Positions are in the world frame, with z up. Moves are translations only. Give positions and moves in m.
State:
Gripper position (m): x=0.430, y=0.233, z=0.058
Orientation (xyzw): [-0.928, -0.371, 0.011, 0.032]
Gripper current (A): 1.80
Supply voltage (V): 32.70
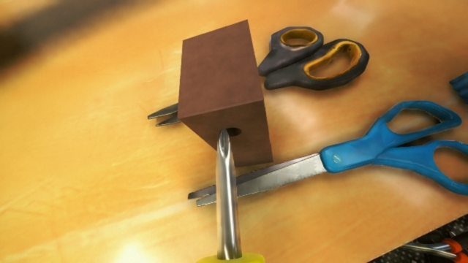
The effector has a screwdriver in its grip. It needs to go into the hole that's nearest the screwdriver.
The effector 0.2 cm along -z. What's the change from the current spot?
x=0.000, y=0.000, z=-0.002
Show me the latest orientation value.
[-0.928, -0.371, 0.011, 0.032]
